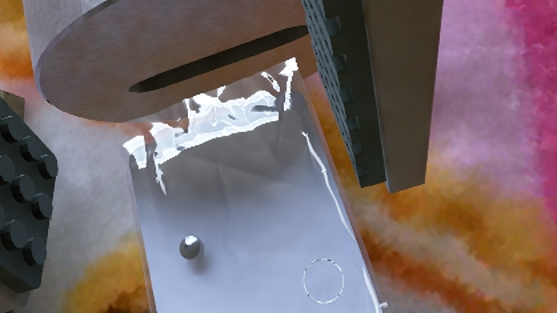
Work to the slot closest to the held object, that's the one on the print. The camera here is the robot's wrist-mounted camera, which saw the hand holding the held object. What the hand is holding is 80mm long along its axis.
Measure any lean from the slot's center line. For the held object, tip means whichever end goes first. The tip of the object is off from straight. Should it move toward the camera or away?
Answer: toward
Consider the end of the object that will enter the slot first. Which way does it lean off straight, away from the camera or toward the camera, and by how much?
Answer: Away from the camera, 6°
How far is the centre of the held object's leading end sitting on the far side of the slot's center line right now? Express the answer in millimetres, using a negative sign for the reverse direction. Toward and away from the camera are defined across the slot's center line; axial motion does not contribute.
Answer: +0.3
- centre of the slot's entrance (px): (220, 59)
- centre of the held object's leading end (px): (204, 91)
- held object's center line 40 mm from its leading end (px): (261, 302)
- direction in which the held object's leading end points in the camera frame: [-0.30, -0.86, 0.42]
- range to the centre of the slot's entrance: 10.5 cm
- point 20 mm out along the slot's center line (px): (247, 154)
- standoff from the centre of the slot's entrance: 5.4 mm
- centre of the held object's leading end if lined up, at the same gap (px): (227, 84)
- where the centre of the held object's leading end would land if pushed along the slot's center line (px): (198, 66)
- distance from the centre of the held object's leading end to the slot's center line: 4.7 mm
